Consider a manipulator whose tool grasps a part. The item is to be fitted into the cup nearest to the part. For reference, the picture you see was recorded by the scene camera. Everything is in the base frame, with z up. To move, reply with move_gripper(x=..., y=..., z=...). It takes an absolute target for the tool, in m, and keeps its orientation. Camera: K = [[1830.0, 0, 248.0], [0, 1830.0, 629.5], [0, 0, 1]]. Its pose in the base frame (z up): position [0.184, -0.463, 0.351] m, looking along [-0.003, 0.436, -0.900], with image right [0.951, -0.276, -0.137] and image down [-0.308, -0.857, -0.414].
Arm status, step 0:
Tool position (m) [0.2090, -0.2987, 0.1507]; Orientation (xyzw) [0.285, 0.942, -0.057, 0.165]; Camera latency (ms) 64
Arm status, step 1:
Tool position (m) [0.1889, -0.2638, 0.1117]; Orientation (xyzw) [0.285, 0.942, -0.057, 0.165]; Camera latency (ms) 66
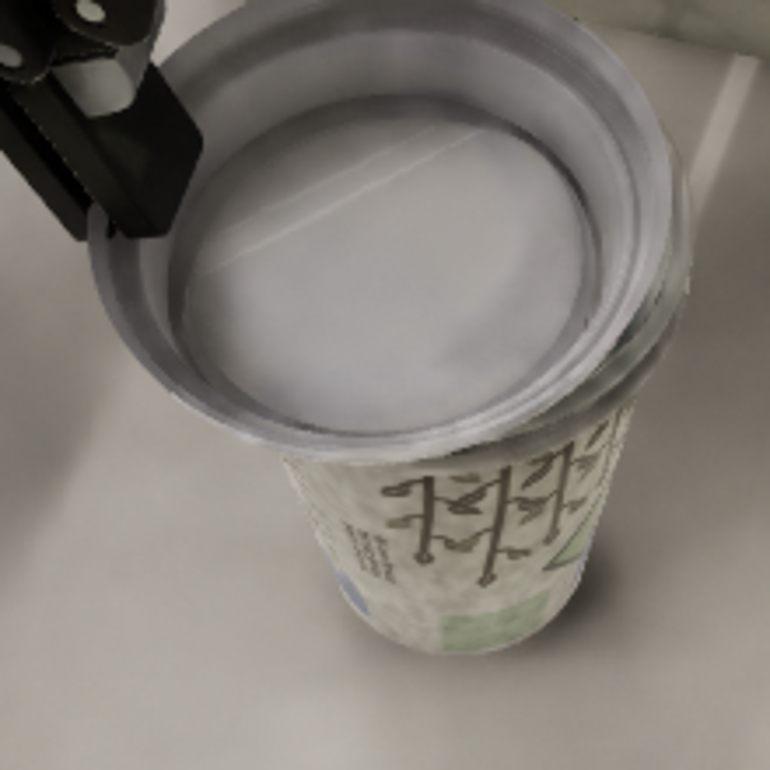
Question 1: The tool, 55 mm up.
move_gripper(x=0.1889, y=-0.2638, z=0.1667)
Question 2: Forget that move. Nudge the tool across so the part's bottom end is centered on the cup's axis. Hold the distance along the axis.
move_gripper(x=0.2025, y=-0.2490, z=0.1117)
